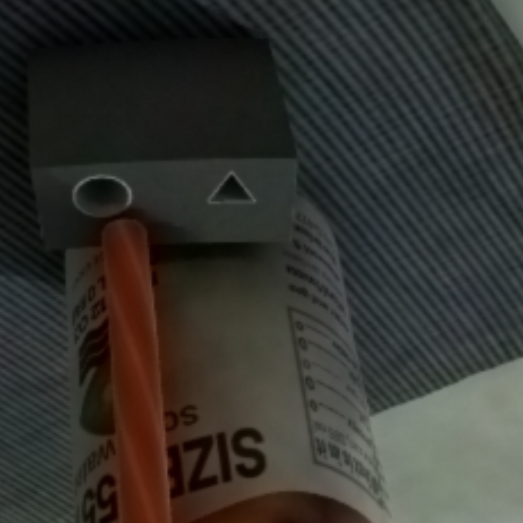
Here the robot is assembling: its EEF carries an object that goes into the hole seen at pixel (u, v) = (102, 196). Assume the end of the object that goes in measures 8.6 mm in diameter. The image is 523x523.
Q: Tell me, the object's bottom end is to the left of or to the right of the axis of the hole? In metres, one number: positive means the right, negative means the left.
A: +0.0037
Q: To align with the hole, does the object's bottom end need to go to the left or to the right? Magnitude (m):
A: left, 0.0037 m
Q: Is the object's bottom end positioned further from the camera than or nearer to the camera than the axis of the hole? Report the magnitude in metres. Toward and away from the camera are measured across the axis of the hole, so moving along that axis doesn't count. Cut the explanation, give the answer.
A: further, 0.0082 m
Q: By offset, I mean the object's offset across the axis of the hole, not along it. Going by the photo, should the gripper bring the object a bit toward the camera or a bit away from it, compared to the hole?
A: A bit toward the camera, 8.2 mm.
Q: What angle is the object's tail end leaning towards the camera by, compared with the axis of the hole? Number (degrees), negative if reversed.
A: -5
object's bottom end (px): (124,232)
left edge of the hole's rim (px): (75,197)
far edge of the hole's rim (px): (103,214)
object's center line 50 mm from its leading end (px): (140,446)
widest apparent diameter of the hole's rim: 54 px
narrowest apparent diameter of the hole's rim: 37 px
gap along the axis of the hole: 0.0020 m
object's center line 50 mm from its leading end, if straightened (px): (137,434)
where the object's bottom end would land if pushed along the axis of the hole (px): (123,225)
